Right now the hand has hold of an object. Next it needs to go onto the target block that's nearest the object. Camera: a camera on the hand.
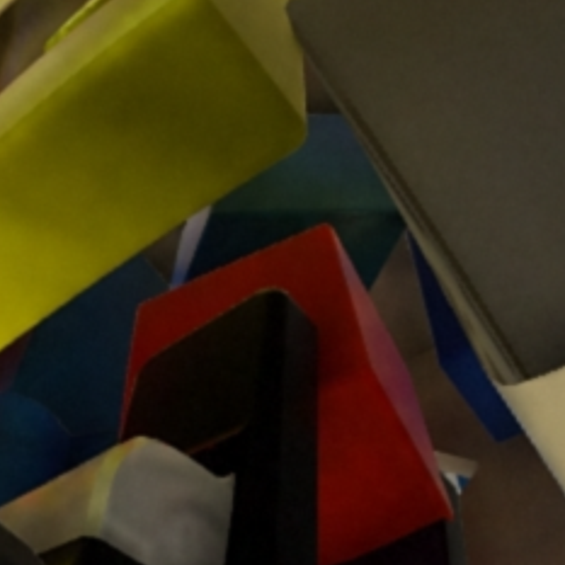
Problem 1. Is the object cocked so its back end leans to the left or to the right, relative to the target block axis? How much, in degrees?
left, 1°
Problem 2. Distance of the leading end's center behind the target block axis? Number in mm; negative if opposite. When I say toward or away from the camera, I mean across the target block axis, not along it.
-0.3
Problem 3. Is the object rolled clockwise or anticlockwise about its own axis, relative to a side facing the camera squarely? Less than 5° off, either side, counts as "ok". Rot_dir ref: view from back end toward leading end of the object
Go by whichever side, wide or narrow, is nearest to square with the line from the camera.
anticlockwise
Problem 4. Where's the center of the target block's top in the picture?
[277, 288]
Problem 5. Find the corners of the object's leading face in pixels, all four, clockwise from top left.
[133, 303], [329, 217], [410, 370], [235, 433]
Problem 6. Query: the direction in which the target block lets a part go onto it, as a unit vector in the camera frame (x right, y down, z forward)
[-0.05, -0.66, 0.75]
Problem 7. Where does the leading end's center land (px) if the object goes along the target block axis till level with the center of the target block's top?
[276, 286]
